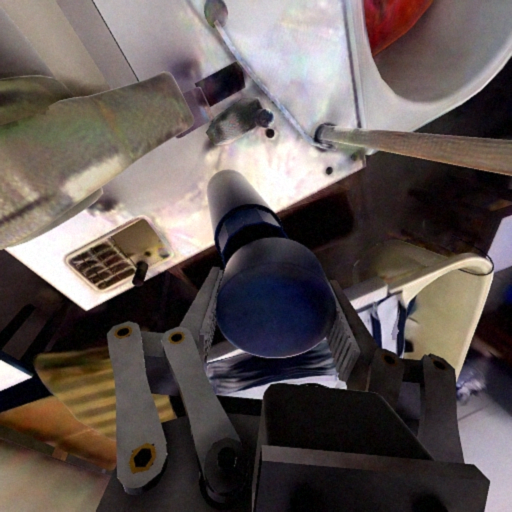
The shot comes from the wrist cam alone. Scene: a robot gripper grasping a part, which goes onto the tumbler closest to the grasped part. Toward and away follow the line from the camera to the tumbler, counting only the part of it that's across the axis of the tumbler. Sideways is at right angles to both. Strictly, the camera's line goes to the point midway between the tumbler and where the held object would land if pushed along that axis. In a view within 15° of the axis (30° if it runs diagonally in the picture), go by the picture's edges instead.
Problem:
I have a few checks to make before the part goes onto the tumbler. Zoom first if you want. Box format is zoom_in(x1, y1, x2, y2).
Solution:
zoom_in(200, 170, 360, 330)
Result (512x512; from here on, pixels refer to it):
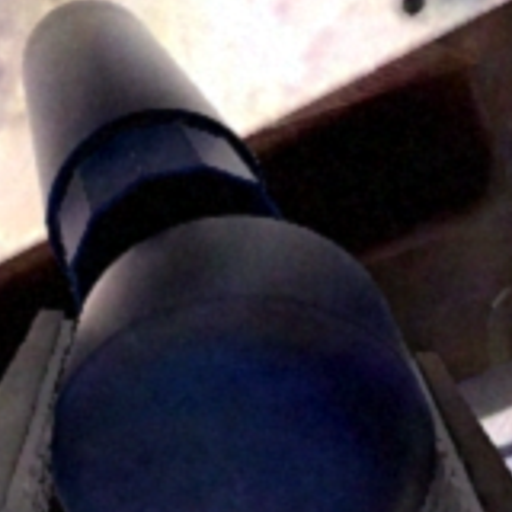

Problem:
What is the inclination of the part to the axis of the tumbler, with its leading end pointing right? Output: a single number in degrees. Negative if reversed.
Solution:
12.3

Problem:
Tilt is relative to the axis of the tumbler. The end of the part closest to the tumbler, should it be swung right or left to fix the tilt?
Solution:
It should be swung left.

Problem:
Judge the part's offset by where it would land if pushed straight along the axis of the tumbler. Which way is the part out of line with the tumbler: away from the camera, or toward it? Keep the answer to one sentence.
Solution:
It is out of line toward the camera.

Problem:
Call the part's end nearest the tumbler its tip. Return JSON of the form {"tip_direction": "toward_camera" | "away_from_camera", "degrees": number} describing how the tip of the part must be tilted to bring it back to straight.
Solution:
{"tip_direction": "toward_camera", "degrees": 9.4}

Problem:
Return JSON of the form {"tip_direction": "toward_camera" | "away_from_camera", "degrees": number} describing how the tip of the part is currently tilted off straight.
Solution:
{"tip_direction": "away_from_camera", "degrees": 9.4}
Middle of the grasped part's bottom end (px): (233, 360)
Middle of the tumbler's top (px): (184, 271)
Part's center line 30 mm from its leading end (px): (239, 458)
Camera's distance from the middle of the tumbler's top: 19.1 cm
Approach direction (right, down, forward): [-0.23, -0.51, 0.83]
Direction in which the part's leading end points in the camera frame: [0.03, -0.46, 0.89]
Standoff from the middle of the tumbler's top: 43.1 mm
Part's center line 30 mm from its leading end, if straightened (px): (283, 464)
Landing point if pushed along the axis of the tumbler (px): (185, 259)
